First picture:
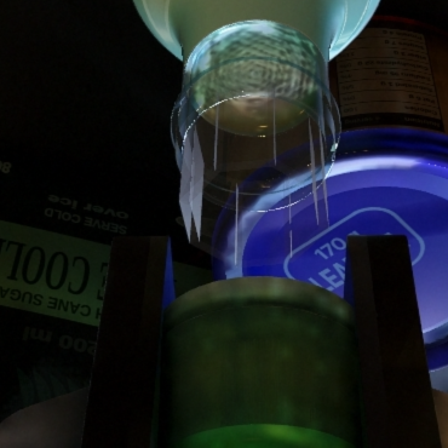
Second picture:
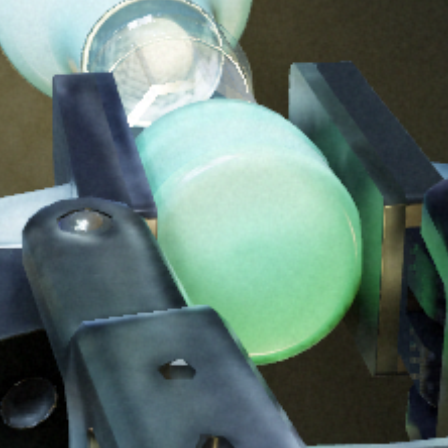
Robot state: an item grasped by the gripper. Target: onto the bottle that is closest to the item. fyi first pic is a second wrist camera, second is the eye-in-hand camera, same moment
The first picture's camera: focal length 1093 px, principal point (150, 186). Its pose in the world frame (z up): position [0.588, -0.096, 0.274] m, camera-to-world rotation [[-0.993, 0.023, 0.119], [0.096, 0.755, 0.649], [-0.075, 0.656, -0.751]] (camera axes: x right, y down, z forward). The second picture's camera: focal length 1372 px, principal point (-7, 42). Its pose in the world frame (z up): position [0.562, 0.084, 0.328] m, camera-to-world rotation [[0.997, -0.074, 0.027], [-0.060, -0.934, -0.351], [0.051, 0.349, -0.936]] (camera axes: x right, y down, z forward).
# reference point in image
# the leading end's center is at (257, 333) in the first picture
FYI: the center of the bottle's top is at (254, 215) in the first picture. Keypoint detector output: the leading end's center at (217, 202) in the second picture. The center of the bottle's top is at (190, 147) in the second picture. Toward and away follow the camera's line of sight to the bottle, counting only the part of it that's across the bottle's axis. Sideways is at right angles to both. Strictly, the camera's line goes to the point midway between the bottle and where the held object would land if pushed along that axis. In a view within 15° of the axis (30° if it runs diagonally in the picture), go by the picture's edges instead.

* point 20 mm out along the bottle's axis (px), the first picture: (254, 326)
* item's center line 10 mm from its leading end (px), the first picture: (259, 406)
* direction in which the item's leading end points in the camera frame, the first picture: [0.04, -0.77, 0.63]
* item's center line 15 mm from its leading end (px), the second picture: (242, 243)
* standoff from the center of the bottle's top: 20 mm
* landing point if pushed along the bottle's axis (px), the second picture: (187, 134)
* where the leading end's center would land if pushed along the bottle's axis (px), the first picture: (257, 225)
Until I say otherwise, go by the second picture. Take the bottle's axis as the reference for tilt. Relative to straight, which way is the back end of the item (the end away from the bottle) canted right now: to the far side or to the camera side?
Camera side
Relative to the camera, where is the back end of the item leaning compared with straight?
Toward the camera
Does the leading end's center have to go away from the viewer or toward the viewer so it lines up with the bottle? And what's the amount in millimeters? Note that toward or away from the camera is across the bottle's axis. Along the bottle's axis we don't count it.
2 mm away
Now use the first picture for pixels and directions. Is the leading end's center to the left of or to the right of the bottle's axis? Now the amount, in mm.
0 mm
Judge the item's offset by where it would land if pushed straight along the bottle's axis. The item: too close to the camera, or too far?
Too far
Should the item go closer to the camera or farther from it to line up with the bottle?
Closer
